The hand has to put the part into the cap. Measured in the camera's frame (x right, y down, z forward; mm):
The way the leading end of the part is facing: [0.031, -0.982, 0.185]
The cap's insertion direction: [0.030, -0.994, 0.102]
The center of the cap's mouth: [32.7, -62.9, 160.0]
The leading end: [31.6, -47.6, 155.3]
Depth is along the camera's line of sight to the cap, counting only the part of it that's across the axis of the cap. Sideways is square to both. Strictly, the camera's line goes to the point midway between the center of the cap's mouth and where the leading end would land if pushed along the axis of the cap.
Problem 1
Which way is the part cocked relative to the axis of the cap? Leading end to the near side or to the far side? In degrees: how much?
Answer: 5 deg to the far side
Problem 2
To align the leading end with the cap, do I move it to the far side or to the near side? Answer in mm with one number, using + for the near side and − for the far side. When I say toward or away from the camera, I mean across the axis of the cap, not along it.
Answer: -3
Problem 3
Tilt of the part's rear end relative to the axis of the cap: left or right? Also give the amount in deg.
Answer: 1 deg right
